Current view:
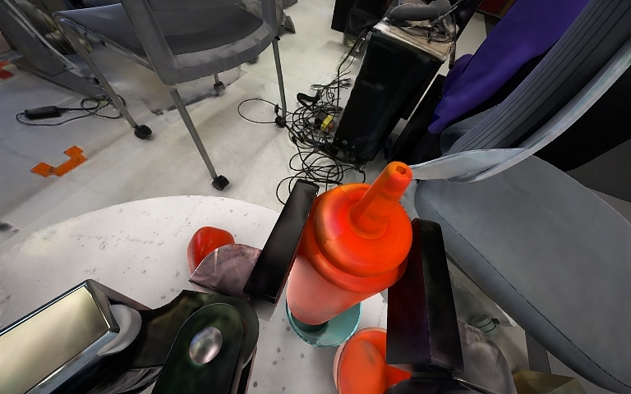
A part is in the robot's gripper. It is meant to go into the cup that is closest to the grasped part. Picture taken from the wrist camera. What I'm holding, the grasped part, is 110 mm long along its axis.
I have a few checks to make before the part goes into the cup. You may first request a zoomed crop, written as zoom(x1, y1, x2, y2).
zoom(230, 214, 410, 394)
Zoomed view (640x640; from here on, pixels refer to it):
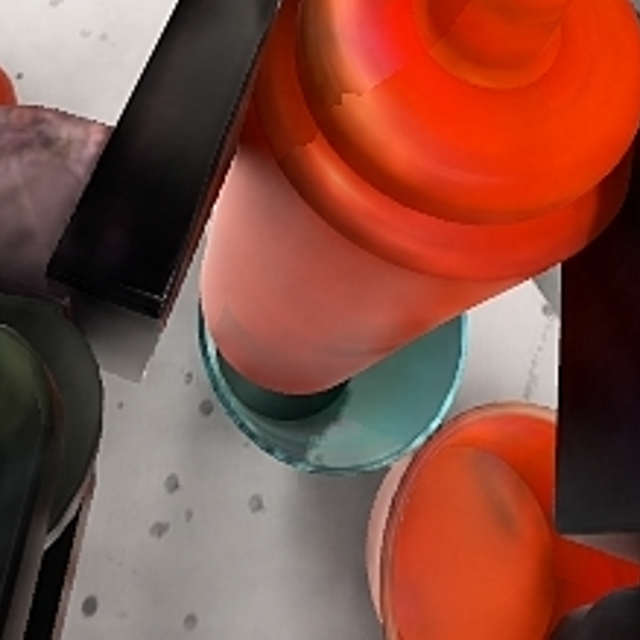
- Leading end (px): (297, 281)
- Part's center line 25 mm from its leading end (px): (323, 257)
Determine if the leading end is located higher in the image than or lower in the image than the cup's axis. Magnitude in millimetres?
4 mm higher
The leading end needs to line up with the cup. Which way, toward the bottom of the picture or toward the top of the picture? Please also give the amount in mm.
4 mm down
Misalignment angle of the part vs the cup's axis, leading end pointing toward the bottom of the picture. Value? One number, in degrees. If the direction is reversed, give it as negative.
0
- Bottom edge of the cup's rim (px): (339, 471)
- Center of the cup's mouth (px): (336, 310)
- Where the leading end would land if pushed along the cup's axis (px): (295, 283)
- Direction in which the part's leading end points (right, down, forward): [-0.17, 0.53, 0.83]
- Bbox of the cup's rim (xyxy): [205, 181, 461, 466]
